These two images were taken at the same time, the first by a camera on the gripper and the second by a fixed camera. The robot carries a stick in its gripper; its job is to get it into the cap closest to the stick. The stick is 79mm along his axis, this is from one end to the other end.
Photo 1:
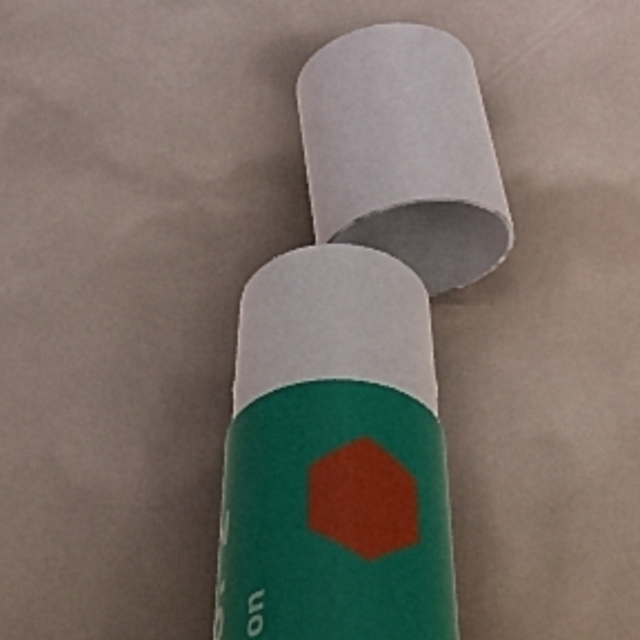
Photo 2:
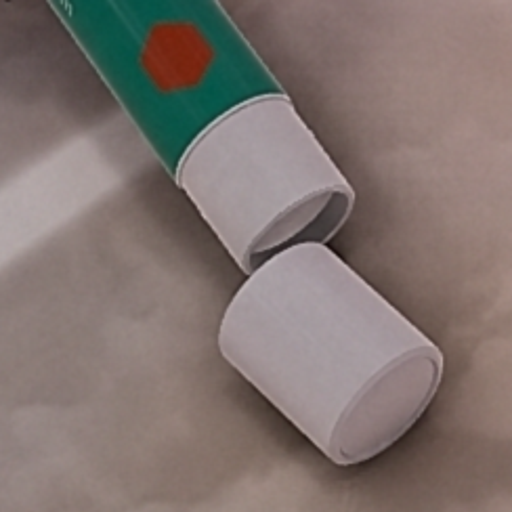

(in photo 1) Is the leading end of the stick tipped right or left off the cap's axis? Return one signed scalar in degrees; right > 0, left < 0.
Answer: 6
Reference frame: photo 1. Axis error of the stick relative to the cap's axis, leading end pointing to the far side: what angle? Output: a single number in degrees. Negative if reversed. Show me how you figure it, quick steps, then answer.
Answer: If it were straight, the stick would be seen about 62° from end-on
It's seen about 50° from end-on
Its tail end leans 62 - 50 = 12° to the near side, so its leading end points to the far side
Answer: 12
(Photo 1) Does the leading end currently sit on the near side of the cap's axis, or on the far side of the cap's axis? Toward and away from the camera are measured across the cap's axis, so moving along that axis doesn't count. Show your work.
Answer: Photo 1: leading end at [334, 305], cap at [417, 252]
Photo 2: leading end at [299, 233], cap at [276, 303]
Let g be the gap along the axis, d the offset away from photo 1's camera, and s the offset to the right in photo 1
s ≈ -8.7 mm
In photo 1 it looks 3.5 mm out along the axis: 0.87 g + 0.5 d + 0.02 s = 3.5
In photo 2 it looks 4.1 mm out along the axis: 0.87 g - 0.43 d + 0.22 s = 4.1
Solving: g = 5.7 mm, d = -2.5 mm
Answer: near side
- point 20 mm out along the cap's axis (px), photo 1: [452, 439]
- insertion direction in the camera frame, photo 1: [-0.14, -0.83, 0.53]
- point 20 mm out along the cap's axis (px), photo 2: [183, 216]
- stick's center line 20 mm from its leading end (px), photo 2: [219, 123]
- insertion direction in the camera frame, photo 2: [0.61, 0.66, -0.44]
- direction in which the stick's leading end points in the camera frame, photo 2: [0.53, 0.80, -0.28]
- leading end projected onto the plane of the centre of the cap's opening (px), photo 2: [327, 258]
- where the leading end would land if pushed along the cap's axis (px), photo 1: [327, 254]
